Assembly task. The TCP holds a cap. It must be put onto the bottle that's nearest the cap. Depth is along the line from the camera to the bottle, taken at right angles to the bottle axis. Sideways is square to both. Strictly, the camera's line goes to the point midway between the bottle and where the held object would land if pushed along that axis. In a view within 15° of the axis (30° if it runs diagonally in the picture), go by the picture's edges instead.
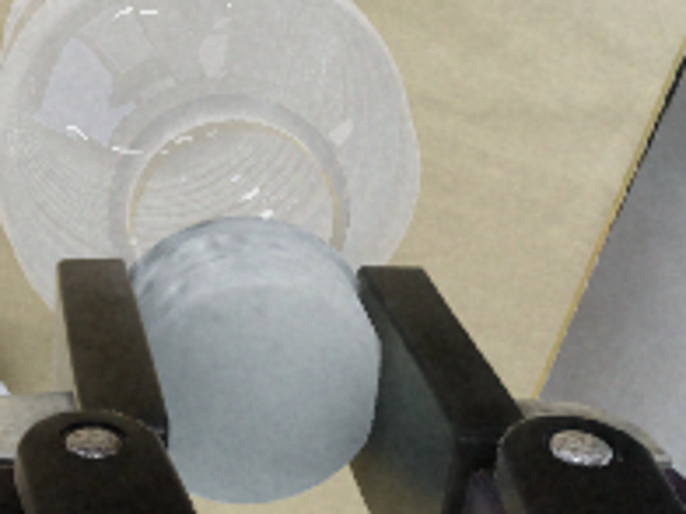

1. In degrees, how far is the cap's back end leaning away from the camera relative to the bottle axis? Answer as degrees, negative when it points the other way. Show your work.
Leading end at (234, 340)
10 mm back along its center line: (251, 384)
If it were straight, that would be at (246, 370)
The difference has a component of 15.7 px further from the camera
At about 9.49 px/mm, that's 15.7 / 9.49 = 1.7 mm
Its back end leans asin(1.7 / 10) = 10° that way, so its leading end points nearer to the camera
So: +10

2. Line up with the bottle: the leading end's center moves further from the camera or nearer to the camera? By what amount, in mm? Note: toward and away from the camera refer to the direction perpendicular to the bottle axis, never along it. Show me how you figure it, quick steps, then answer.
Leading end at (234, 340), bottle at (230, 219)
Gap along the axis ≈ 31.4 mm
Pushed straight on, it lands at (205, 263)
Its miss has a component of 30.7 px further from the camera
Scale that way ≈ 7.73 px/mm
Offset = 30.7 / 7.73 = 4.0 mm
So: 4.0 mm nearer

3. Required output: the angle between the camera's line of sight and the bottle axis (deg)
15

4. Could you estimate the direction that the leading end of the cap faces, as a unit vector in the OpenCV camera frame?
[-0.03, -0.36, 0.93]

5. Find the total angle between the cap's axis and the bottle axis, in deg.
10
